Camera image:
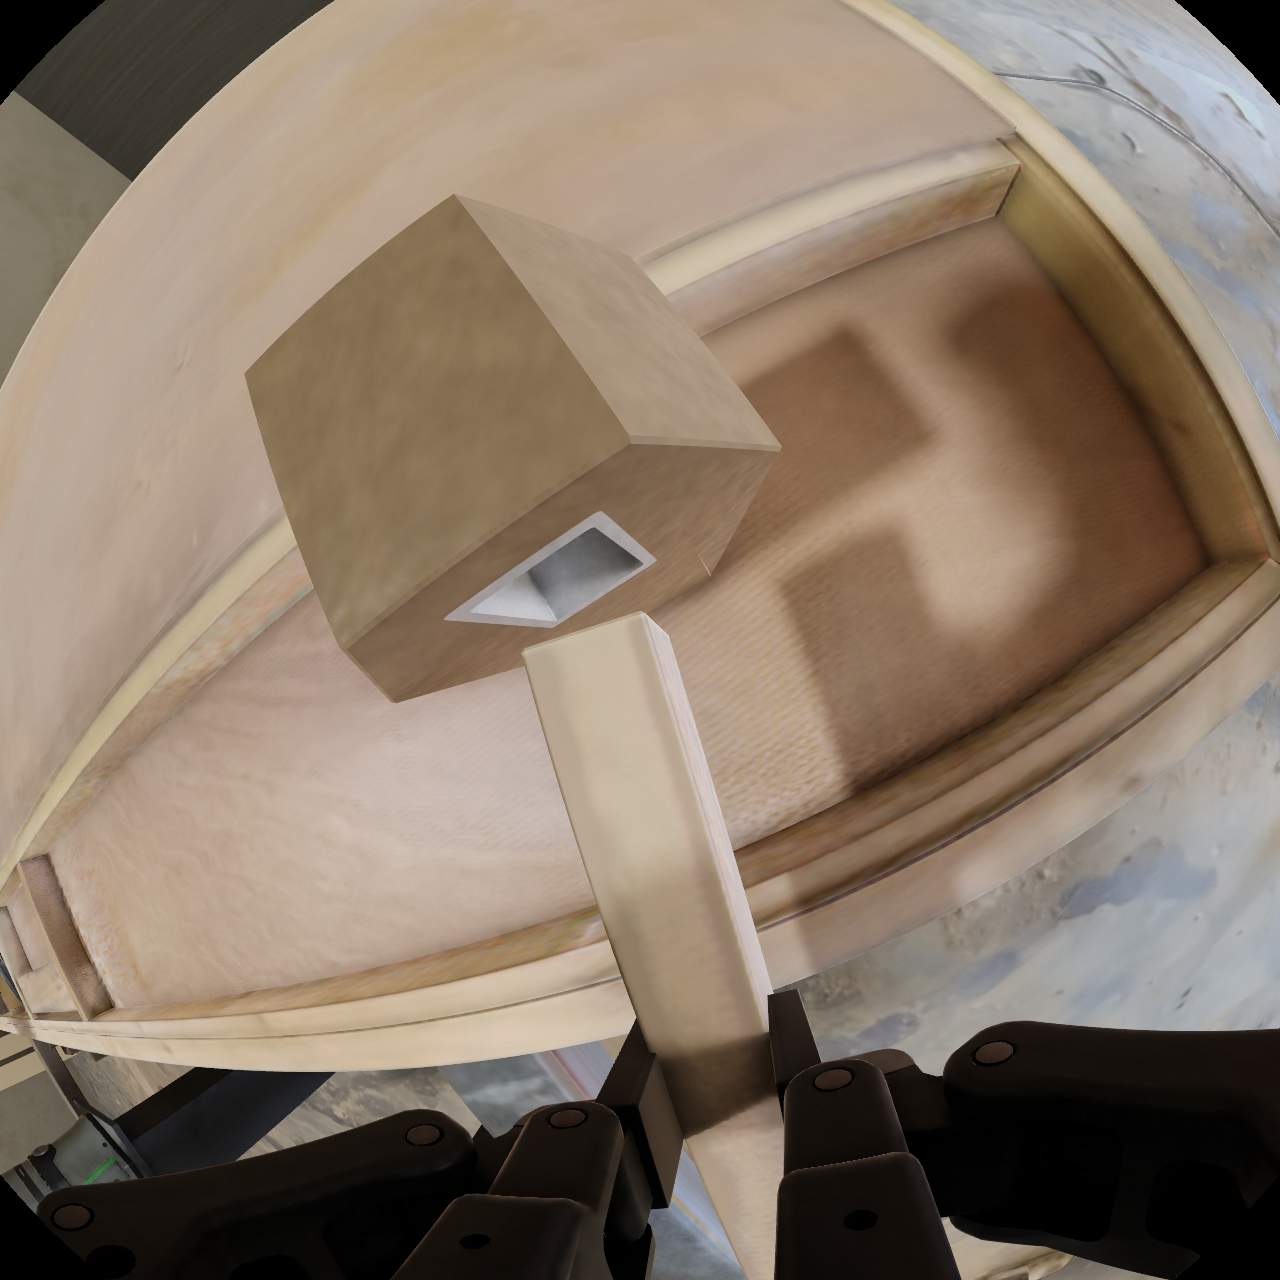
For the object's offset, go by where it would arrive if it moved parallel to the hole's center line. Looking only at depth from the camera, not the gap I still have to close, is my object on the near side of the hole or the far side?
It's on the far side.
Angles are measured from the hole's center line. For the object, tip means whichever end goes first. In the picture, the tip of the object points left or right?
right
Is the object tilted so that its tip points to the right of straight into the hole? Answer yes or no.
yes
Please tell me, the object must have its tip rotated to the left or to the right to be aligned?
To the left.
